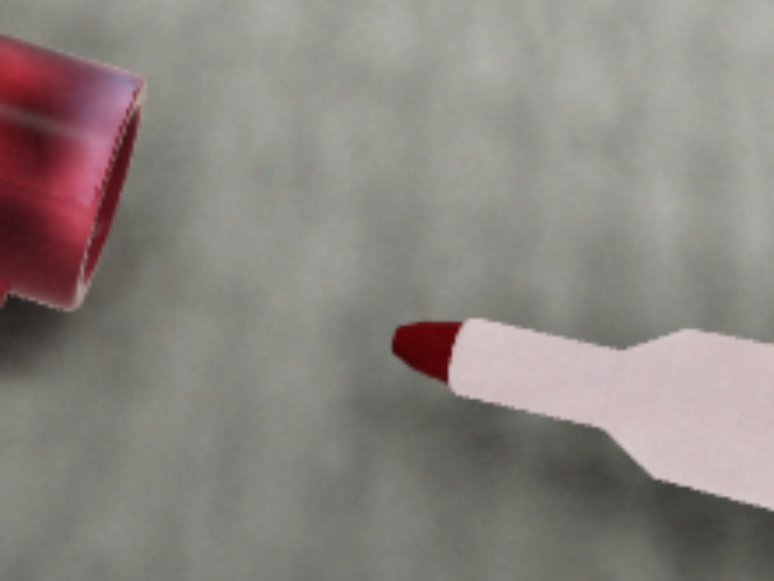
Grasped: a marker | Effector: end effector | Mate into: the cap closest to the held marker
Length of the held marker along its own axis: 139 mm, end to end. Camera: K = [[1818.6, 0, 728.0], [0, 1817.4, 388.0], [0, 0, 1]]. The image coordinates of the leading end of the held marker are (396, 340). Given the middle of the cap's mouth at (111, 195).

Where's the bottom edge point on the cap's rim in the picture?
(84, 283)
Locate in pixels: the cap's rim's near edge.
(104, 191)
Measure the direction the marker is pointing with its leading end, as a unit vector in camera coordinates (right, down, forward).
[-0.97, -0.22, 0.10]
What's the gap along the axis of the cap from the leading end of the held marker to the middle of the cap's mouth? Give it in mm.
19.7 mm
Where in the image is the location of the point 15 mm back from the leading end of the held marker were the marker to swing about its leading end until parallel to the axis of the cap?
(608, 403)
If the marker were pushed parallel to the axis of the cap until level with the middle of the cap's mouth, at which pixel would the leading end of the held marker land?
(96, 250)
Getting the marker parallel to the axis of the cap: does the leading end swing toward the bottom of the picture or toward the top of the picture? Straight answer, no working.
up
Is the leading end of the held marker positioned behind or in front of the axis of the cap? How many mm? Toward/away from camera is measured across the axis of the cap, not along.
Hard to tell from this view: probably between 8.0 mm in front and 4.0 mm behind. A closer look or another angle would help.
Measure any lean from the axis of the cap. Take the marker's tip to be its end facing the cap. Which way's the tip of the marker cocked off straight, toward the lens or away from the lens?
Away
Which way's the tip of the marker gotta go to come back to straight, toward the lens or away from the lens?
Toward
